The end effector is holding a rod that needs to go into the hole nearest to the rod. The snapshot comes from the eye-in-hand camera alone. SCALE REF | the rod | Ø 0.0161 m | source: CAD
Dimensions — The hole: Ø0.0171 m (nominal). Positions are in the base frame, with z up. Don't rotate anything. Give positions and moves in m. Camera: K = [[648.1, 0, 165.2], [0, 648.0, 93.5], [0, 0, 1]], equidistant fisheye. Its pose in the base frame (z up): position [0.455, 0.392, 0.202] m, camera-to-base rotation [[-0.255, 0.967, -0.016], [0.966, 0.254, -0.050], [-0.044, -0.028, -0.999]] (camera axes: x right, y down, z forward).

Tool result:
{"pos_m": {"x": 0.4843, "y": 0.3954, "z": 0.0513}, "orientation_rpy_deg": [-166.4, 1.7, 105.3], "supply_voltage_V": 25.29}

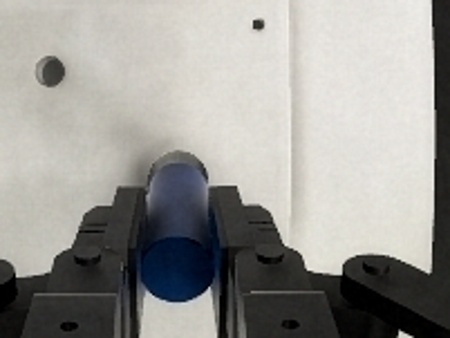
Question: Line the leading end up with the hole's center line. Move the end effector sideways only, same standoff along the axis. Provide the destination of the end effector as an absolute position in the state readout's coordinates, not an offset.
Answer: {"x": 0.4826, "y": 0.3948, "z": 0.0513}

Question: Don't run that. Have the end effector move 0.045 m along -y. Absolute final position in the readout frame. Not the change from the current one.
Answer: {"x": 0.4843, "y": 0.3504, "z": 0.0513}
